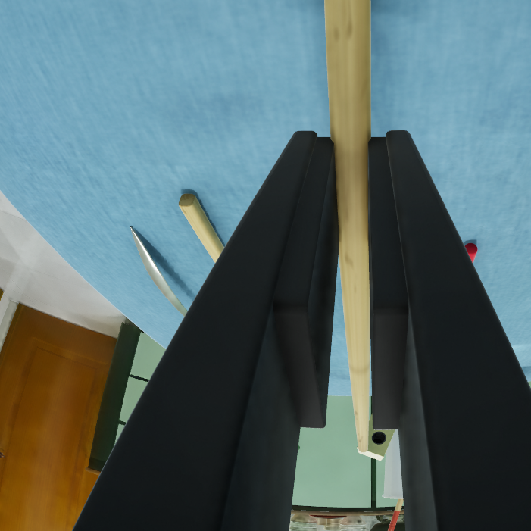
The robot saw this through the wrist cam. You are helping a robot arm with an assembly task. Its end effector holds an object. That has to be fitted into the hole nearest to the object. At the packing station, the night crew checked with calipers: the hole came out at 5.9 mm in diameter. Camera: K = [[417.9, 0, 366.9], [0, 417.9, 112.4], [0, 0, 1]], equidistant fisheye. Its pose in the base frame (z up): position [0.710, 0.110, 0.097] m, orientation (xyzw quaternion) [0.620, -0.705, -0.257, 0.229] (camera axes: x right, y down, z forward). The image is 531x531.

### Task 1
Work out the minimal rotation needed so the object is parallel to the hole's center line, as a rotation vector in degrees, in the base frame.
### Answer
[-2, -15, 0]
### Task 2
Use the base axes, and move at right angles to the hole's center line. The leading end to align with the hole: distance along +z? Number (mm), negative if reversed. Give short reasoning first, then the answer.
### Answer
Move right ≈ 7.2 mm, along [-0.13, -0.99, 0.00]
Move toward the bottom of the picture ≈ -7.9 mm, along [0.00, 0.00, 1.00]
z: 7.2 × 0.0 + -7.9 × 1.0 = -7.9 mm
=> -7.9
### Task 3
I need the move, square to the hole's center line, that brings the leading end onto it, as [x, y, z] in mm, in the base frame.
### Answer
[-0.9, -7.2, -7.9]
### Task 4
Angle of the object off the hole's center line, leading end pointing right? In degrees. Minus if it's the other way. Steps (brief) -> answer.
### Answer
Leading end at [363, 448]
50 mm back along its center line: [360, 400]
If it were straight, that would be at [361, 439]
The difference has a component of 1.0 px left
At about 3.22 px/mm, that's 1.0 / 3.22 = 0.3 mm
Its rear end leans asin(0.3 / 50) = 0° that way
=> 0
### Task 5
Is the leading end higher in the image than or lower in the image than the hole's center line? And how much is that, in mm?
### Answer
Lower, 7.9 mm
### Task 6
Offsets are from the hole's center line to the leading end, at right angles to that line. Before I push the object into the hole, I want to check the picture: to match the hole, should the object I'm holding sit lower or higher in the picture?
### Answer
higher
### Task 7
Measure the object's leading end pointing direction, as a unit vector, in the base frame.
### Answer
[-0.96, 0.12, 0.27]
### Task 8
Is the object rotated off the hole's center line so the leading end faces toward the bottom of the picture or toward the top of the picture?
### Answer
Down
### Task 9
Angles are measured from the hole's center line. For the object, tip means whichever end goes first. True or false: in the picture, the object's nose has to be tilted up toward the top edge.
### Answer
True
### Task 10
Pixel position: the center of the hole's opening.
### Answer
[378, 437]
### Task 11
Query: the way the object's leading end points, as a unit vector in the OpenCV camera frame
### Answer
[0.01, 0.91, 0.42]
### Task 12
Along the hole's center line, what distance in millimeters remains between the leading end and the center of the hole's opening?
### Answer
Unclear when looking along the axis: roughly 19 to 42 mm. A look from the side would settle it.
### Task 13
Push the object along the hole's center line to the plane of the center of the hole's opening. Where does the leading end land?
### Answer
[363, 452]
